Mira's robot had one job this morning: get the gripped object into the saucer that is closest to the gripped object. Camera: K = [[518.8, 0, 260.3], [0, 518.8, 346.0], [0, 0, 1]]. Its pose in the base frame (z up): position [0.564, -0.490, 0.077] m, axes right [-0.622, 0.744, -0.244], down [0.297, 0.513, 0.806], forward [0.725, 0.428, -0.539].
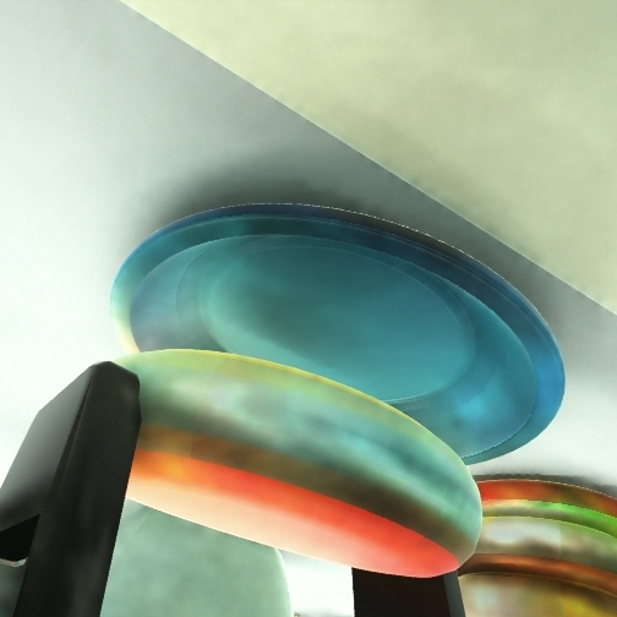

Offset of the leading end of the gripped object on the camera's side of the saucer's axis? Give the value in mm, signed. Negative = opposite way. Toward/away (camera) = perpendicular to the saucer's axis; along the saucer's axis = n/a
11.1
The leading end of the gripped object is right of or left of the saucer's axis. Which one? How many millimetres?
5.4 mm left
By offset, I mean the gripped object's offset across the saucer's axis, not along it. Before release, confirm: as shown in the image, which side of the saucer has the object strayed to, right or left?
Left
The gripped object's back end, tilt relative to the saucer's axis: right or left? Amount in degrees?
1° left
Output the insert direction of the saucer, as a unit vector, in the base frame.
[0.00, 0.00, -1.00]
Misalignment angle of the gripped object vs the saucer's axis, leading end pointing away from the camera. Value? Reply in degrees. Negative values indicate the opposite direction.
-8
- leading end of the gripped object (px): (284, 427)
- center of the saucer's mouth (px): (322, 379)
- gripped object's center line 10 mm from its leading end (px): (271, 477)
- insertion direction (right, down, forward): [0.24, -0.81, 0.54]
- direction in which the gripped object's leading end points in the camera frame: [0.27, -0.87, 0.41]
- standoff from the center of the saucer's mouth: 18.9 mm
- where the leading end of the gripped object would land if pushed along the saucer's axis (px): (304, 347)
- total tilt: 8°
